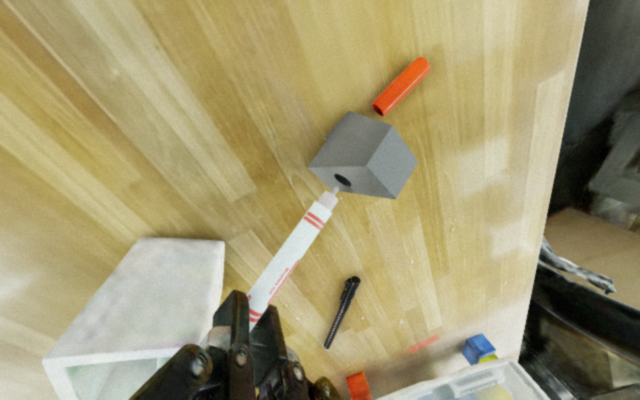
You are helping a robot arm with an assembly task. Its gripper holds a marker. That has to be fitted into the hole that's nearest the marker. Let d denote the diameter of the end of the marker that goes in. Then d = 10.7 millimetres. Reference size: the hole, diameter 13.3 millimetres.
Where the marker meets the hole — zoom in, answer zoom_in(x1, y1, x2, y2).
zoom_in(290, 140, 390, 240)
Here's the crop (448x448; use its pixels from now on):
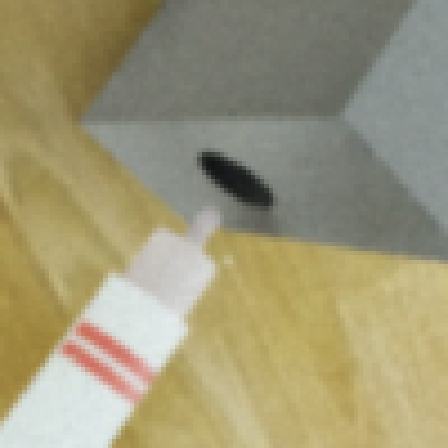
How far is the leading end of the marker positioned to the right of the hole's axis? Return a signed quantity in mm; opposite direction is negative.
-0.3
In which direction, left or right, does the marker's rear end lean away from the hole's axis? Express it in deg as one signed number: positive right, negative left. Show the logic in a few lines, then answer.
Leading end at (215, 208)
30 mm back along its center line: (99, 372)
If it were straight, that would be at (104, 374)
The difference has a component of 4.9 px left
At about 6.91 px/mm, that's 4.9 / 6.91 = 0.7 mm
Its rear end leans asin(0.7 / 30) = 1° that way, so its leading end points right
So: -1
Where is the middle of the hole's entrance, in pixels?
(236, 181)
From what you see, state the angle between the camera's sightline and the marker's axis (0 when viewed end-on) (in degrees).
76 degrees
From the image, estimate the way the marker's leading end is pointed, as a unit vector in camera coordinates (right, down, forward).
[0.58, -0.80, 0.15]
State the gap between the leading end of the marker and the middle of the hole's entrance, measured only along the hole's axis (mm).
4.3 mm
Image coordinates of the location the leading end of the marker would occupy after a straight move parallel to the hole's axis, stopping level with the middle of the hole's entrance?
(231, 185)
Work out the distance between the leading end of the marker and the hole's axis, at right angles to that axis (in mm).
3.1 mm
